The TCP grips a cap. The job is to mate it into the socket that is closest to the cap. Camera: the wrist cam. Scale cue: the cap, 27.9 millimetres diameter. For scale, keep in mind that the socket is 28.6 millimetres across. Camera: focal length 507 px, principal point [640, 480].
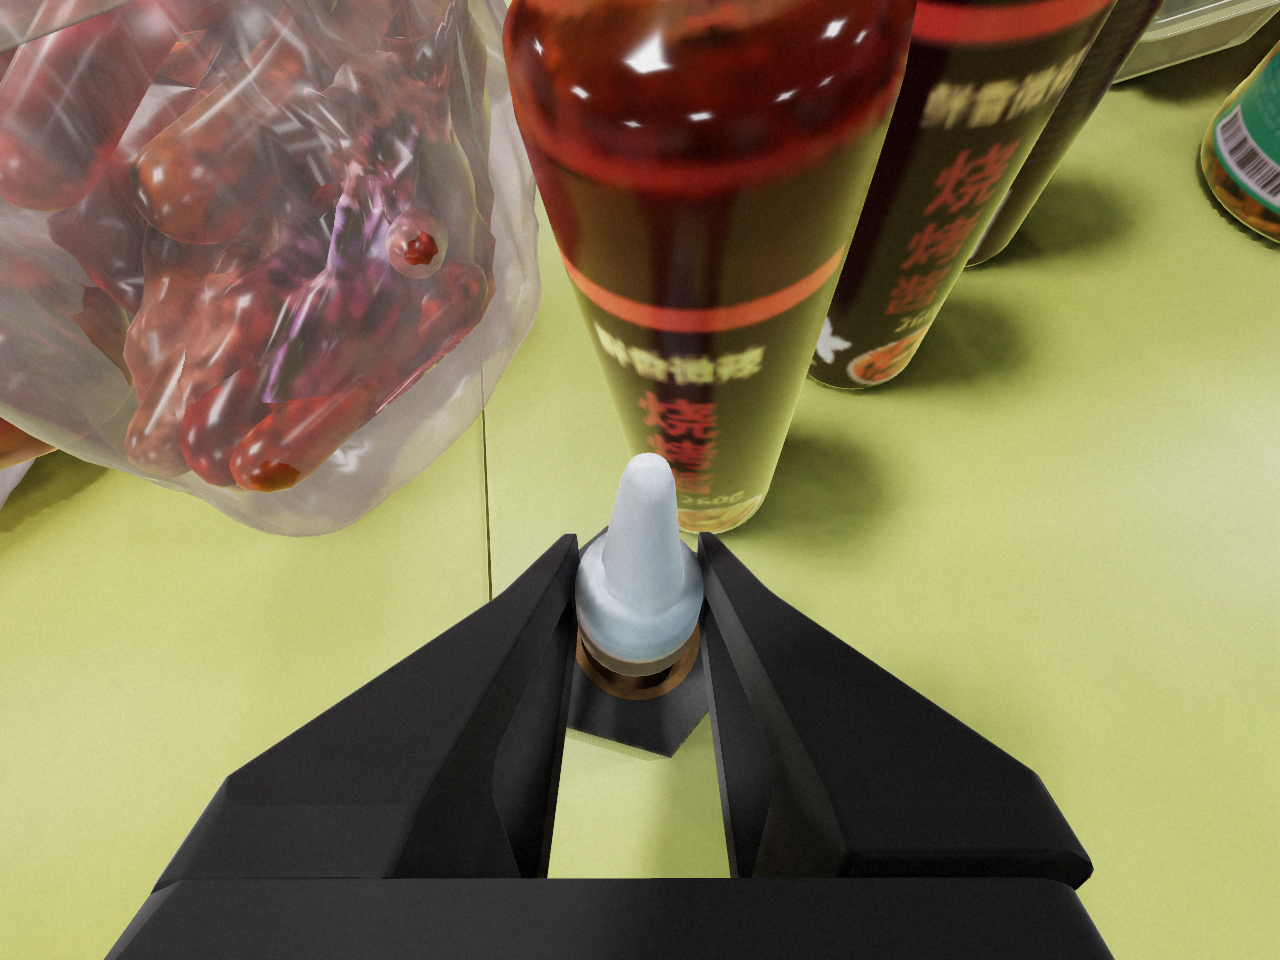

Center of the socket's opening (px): [636, 629]
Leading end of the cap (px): [636, 616]
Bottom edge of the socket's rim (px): [636, 689]
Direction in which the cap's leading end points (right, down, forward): [-0.04, 0.58, 0.81]
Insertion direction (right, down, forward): [-0.17, 0.50, 0.85]
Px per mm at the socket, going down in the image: 4.0
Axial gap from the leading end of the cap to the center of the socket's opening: 10.7 mm
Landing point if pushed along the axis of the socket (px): [629, 627]
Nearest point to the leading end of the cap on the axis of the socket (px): [644, 618]

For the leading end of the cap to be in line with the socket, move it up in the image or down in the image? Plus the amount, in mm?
0.3 mm down

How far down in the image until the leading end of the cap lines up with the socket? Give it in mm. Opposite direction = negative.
0.3

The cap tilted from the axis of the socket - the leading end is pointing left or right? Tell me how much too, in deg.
8° right

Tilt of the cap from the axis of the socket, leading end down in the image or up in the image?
Down

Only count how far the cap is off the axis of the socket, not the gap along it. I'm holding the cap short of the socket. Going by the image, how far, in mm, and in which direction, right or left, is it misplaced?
1.7 mm, left

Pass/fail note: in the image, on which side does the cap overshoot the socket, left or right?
Left
